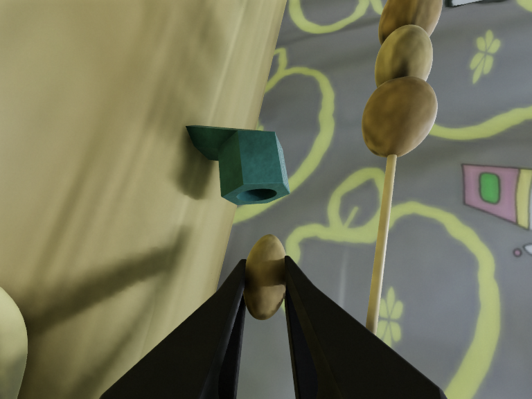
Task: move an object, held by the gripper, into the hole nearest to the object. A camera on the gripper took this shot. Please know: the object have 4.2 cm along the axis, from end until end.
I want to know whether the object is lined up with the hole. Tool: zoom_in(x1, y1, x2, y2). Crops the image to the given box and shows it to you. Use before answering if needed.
zoom_in(110, 140, 330, 360)
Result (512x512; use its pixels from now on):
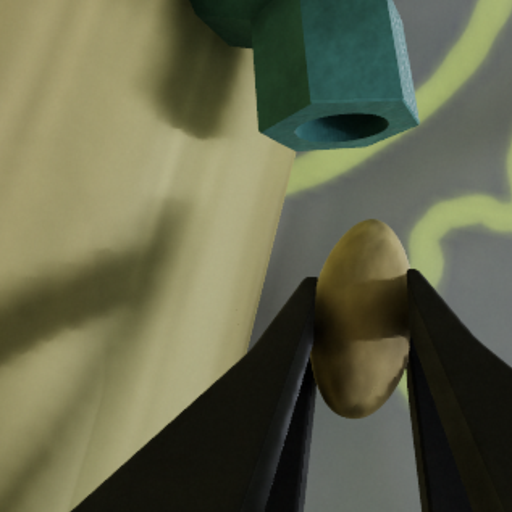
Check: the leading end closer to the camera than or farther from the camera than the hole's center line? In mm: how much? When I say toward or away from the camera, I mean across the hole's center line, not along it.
4.9 mm farther
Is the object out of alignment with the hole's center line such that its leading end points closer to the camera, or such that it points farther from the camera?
Farther
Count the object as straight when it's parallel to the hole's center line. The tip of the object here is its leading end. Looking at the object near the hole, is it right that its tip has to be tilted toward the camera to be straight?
Yes
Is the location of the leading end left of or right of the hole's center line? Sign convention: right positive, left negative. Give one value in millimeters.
4.8
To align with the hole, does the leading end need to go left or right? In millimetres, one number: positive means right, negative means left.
-4.8
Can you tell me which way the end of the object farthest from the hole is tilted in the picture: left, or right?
Left
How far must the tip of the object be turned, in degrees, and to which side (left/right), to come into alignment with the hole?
14 degrees, left
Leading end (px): (374, 220)
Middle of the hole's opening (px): (342, 128)
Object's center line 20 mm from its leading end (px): (364, 304)
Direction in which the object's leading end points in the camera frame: [0.12, -0.87, 0.48]
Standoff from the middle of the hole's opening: 22.9 mm
